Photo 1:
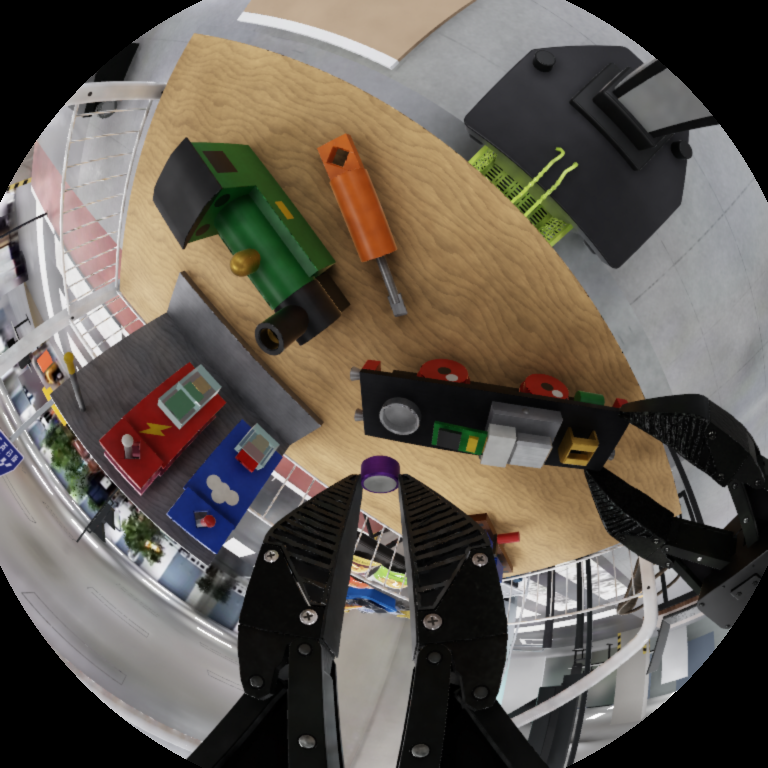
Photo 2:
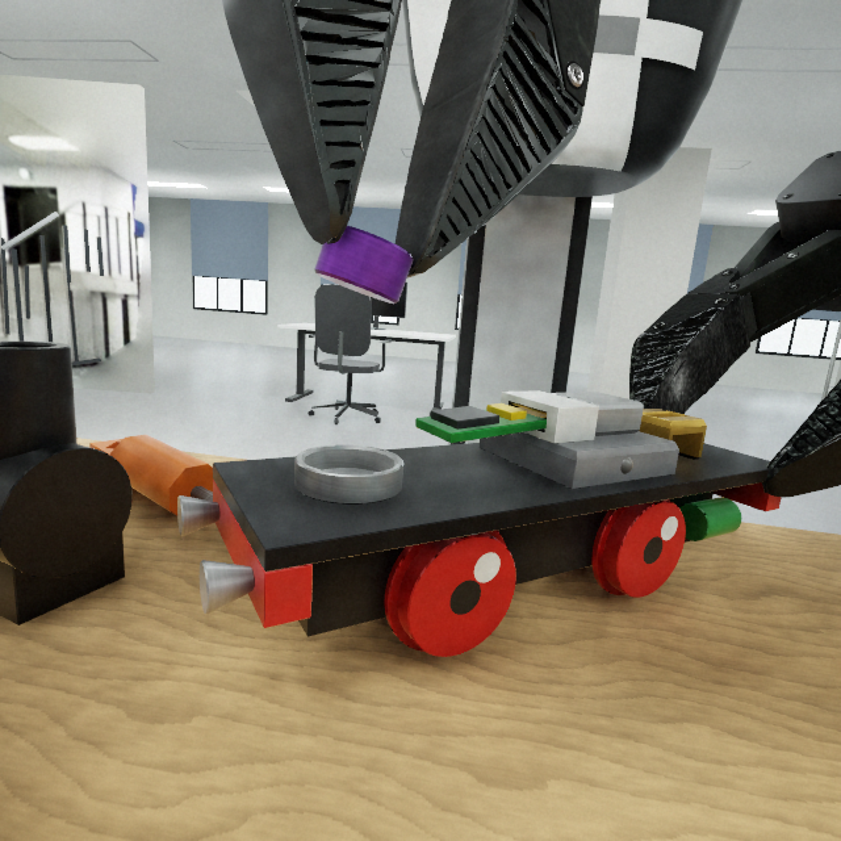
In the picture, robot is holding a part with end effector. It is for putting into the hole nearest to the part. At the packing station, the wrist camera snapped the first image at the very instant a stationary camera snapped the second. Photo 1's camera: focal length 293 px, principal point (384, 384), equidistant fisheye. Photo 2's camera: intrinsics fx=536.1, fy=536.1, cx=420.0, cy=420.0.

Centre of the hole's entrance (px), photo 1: (399, 420)
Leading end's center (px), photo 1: (380, 466)
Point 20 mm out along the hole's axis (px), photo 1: (389, 445)
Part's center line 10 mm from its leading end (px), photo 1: (380, 484)
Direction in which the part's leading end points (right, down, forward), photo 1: [0.01, -0.63, 0.77]
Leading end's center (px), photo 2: (355, 288)
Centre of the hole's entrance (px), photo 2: (350, 458)
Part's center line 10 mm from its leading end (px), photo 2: (372, 241)
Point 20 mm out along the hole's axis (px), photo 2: (354, 365)
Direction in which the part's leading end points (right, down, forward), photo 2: [-0.34, 0.93, 0.13]
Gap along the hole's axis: 0.0354 m
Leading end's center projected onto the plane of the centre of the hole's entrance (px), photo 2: (348, 456)
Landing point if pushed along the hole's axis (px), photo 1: (399, 417)

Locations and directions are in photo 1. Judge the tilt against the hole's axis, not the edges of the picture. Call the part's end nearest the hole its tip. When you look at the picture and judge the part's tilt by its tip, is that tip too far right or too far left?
The tip is too far left.

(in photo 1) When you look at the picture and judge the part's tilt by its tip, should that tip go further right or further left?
The tip should go further right.

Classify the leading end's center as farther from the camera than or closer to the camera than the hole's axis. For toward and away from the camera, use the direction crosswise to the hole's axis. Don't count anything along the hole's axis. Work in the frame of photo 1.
Closer

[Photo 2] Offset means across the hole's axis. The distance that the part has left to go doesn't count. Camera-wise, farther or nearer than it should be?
Farther

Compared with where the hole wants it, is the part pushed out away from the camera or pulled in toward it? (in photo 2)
Pushed out

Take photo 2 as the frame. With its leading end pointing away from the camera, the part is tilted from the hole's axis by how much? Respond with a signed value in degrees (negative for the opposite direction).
-3

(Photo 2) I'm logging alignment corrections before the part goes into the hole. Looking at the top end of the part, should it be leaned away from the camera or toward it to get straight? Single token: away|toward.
toward
